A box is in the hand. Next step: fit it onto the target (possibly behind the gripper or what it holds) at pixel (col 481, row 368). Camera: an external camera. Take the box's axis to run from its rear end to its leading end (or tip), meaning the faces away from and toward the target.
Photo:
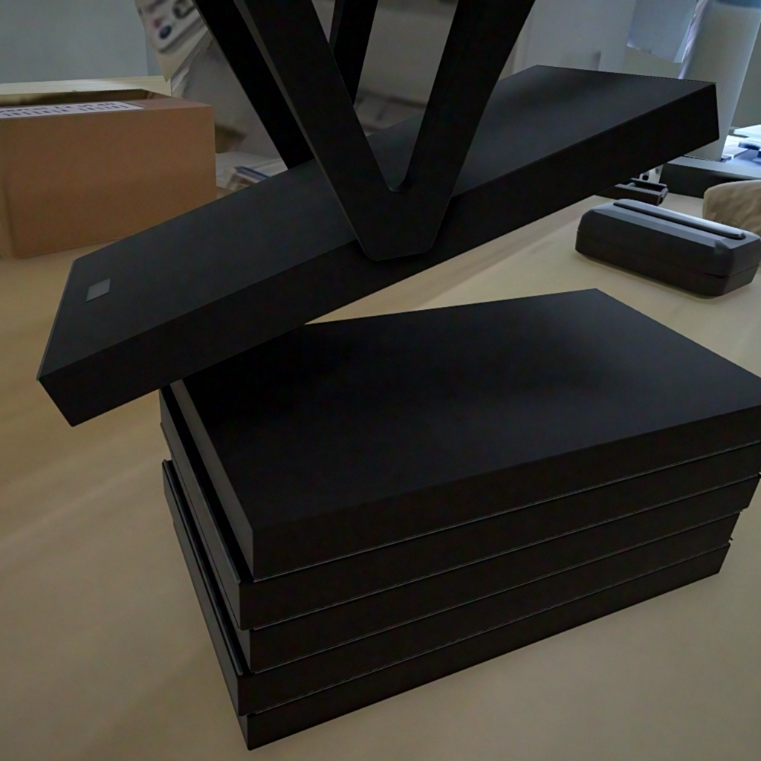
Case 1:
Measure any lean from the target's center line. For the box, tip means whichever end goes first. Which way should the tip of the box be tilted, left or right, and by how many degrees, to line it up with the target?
Left, 22 degrees
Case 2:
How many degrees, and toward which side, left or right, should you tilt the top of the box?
22 degrees, right
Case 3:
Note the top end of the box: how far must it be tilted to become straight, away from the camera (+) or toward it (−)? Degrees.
6°
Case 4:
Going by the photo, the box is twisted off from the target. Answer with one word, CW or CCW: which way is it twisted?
CW
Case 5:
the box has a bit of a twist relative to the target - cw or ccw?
cw
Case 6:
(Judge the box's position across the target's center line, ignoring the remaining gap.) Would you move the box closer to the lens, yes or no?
Yes
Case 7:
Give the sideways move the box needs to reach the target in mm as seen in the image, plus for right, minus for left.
+38.8 mm
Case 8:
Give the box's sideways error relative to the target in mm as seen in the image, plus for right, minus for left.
-38.8 mm
